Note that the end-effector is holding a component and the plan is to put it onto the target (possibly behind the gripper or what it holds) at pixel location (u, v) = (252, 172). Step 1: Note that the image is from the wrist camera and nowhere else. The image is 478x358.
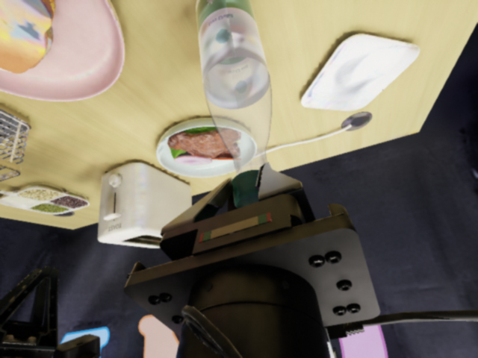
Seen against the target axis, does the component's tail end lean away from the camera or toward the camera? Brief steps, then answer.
Leading end at (252, 182)
10 mm back along its center line: (253, 193)
If it were straight, that would be at (254, 194)
The difference has a component of 0.9 px toward the camera
At about 0.46 px/mm, that's 0.9 / 0.46 = 2.0 mm
Its tail end leans asin(2.0 / 10) = 12° that way, so its leading end points away from the camera
Answer: toward
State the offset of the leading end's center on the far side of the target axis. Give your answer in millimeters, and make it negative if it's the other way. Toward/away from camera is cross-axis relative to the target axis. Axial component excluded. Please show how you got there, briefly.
Leading end at (252, 182), target at (252, 172)
Gap along the axis ≈ 8.4 mm
Pushed straight on, it lands at (250, 172)
Its miss has a component of 0.0 px away from the camera
Scale that way ≈ 0.55 px/mm
Offset = 0.0 / 0.55 = 0.0 mm
Answer: 0.0
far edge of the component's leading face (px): (253, 193)
